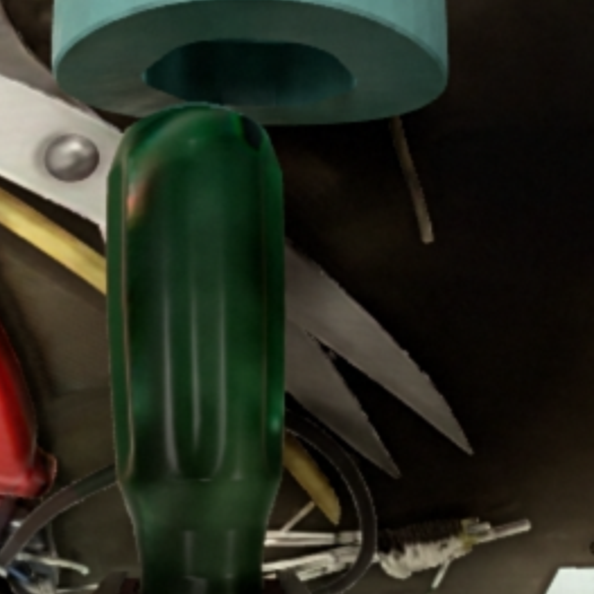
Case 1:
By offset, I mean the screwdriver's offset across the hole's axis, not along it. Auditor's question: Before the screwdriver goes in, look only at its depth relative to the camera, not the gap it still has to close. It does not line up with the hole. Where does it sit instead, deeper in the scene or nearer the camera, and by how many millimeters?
Deeper in the scene, 8.9 mm
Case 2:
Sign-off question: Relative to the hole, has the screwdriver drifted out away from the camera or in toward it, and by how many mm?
Out away from the camera, 8.9 mm
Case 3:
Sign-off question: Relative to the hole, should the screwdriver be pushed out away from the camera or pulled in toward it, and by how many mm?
In toward the camera, 8.9 mm
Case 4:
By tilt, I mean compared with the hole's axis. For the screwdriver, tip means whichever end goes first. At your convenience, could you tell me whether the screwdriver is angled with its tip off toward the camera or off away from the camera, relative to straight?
Away
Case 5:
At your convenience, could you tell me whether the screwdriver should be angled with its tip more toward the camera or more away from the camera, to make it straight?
Toward
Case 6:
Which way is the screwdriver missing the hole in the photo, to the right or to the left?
It's missing it to the left.
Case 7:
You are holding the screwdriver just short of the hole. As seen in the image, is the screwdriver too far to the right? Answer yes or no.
No
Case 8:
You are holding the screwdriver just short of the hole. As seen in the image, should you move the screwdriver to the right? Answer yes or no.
Yes
